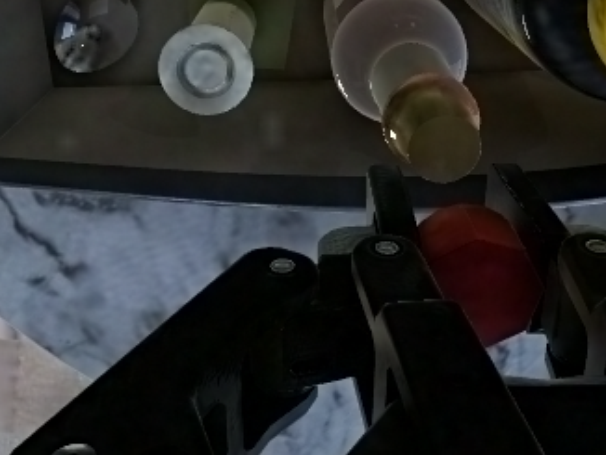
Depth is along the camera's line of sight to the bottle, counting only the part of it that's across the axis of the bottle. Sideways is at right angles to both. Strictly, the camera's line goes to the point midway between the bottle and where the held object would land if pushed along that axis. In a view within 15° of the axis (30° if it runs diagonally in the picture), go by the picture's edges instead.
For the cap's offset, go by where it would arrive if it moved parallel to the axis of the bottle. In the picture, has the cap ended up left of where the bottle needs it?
Yes
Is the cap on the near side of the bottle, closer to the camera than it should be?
No
